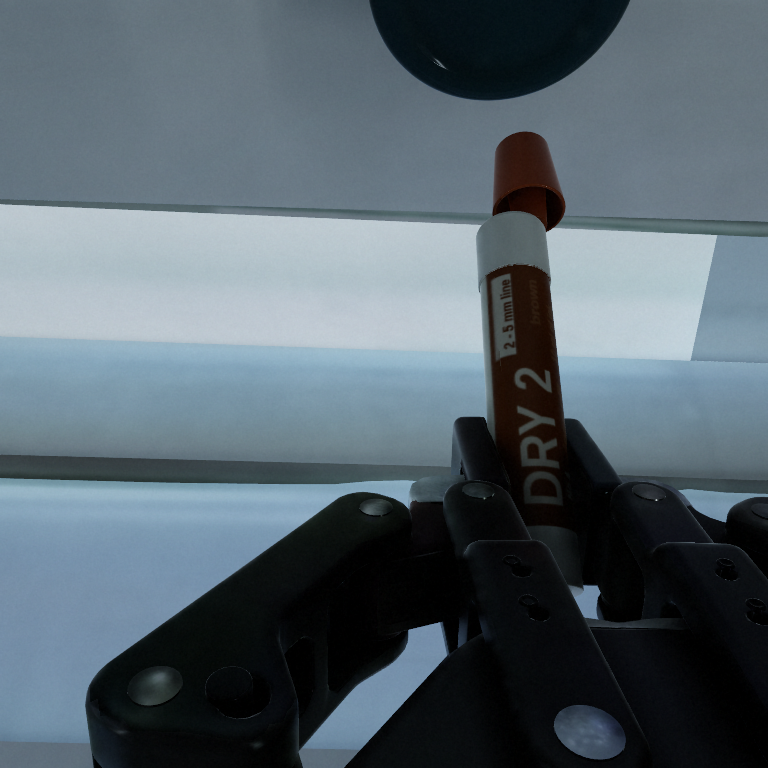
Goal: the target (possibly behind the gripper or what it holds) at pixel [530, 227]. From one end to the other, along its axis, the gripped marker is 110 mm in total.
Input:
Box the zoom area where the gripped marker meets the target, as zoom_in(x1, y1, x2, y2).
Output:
zoom_in(410, 180, 570, 340)
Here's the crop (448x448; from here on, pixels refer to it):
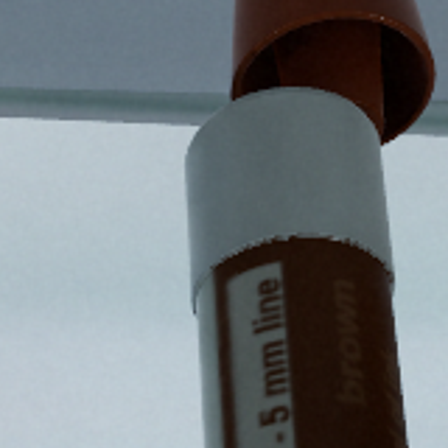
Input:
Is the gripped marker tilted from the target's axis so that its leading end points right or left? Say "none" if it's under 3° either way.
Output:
none
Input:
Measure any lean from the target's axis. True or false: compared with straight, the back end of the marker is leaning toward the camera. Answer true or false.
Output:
false
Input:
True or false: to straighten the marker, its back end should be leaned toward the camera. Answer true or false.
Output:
true
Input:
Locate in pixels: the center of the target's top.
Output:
(338, 133)
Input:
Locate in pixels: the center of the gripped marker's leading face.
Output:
(280, 148)
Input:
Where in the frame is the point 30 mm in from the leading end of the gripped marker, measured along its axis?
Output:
(305, 424)
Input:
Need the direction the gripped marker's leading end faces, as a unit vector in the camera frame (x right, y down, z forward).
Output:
[0.02, -0.88, 0.48]
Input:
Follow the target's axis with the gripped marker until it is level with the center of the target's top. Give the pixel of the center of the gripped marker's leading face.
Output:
(280, 141)
